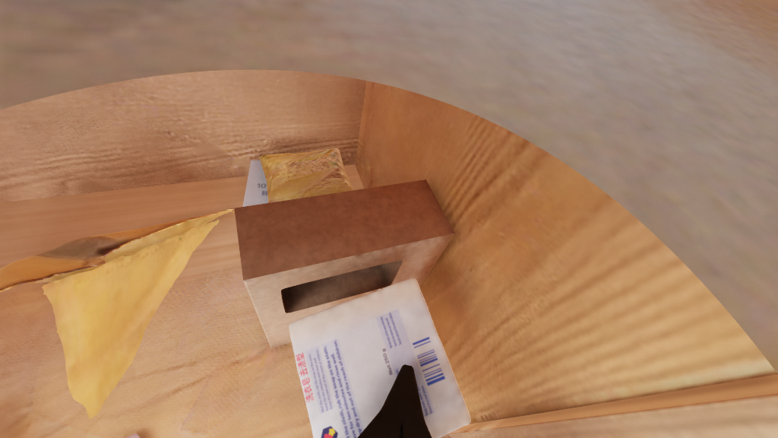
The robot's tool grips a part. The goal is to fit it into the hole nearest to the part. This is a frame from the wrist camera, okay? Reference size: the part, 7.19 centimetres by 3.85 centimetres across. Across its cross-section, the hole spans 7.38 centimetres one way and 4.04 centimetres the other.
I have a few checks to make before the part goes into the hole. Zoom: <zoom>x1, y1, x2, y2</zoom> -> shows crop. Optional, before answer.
<zoom>200, 168, 470, 438</zoom>
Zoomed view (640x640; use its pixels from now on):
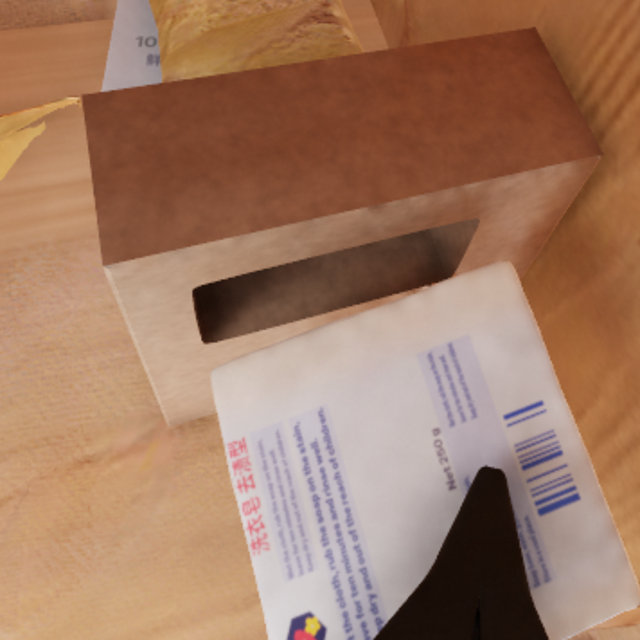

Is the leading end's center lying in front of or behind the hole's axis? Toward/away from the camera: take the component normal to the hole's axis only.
in front

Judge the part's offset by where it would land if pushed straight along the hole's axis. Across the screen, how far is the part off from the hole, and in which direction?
4 mm to the right

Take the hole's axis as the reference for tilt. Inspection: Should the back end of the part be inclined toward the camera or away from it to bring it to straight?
The back end should be inclined 8.3° toward the camera.

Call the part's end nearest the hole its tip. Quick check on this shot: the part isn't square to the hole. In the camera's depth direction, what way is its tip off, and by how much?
Toward the camera, 8.3°

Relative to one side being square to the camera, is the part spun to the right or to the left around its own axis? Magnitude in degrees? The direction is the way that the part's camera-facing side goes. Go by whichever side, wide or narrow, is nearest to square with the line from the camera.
4.0 degrees left

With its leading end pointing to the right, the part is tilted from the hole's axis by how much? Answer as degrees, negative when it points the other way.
-0.8

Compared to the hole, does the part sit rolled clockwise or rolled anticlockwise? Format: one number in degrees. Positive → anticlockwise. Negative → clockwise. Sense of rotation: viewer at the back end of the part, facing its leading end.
16.2

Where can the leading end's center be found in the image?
(368, 319)

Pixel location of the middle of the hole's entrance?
(340, 282)

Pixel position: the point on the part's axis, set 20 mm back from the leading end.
(395, 401)

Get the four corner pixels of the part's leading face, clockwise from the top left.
(205, 365), (504, 252), (498, 282), (250, 377)

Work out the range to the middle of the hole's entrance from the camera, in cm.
20.6 cm

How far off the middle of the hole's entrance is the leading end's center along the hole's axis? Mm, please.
16 mm

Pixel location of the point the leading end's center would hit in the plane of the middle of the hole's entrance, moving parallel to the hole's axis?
(350, 261)
